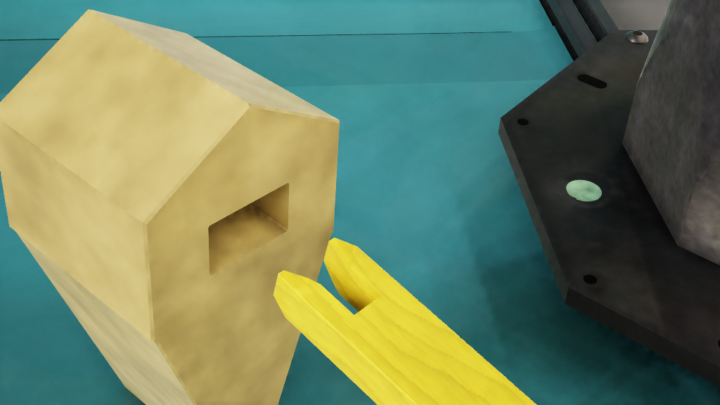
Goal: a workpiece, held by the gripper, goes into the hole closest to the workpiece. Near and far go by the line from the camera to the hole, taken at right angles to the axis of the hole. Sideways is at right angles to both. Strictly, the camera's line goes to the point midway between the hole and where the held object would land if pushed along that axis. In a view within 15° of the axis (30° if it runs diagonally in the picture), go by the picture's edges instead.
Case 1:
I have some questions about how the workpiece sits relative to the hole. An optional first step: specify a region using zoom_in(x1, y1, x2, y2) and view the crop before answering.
zoom_in(150, 15, 540, 405)
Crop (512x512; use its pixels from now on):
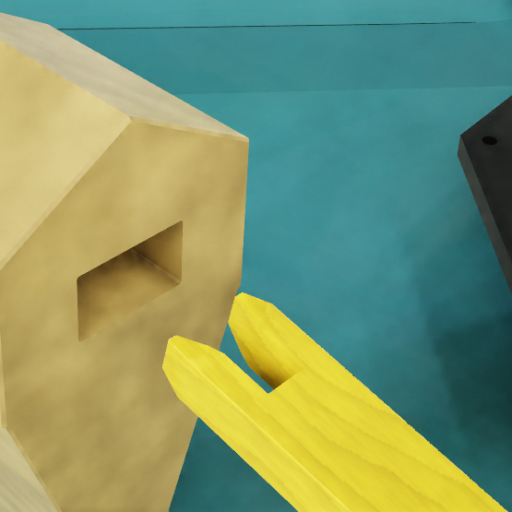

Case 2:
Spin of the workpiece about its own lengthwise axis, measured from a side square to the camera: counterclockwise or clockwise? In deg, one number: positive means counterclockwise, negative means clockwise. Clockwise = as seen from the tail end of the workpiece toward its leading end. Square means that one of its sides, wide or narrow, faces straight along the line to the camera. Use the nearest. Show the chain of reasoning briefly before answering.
Across its leading end, its midline runs from (162, 354) to (240, 303)
Square to the camera, that would run from (165, 369) to (238, 288)
So it's rolled about 35° clockwise
So: -35

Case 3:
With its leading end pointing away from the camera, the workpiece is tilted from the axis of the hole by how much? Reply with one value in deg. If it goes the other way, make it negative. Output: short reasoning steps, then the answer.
If it were straight, the workpiece would be seen about 58° from end-on
It's seen about 68° from end-on
Its tail end leans 68 - 58 = 10° away from the camera, so its leading end points toward the camera
So: -10

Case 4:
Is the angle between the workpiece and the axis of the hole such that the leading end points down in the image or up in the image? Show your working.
Leading end at (202, 328)
30 mm back along its center line: (346, 460)
If it were straight, that would be at (353, 431)
The difference has a component of 28.7 px down in the image
At about 7.14 px/mm, that's 28.7 / 7.14 = 4.0 mm
Its tail end leans asin(4.0 / 30) = 8° that way, so its leading end points up in the image
So: up

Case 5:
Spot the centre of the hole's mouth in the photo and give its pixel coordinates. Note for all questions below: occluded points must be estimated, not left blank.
(131, 280)

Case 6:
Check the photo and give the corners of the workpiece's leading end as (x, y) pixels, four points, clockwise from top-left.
(165, 339), (244, 288), (235, 318), (158, 369)

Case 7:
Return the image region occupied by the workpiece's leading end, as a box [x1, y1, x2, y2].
[158, 288, 244, 369]

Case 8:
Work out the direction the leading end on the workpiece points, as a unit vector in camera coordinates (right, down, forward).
[-0.70, -0.61, 0.37]

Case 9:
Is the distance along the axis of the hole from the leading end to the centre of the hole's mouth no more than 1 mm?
no

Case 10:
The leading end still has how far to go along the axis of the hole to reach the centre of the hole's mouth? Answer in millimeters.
15.7 mm

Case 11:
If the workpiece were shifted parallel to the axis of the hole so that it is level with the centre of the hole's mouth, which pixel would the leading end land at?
(131, 280)
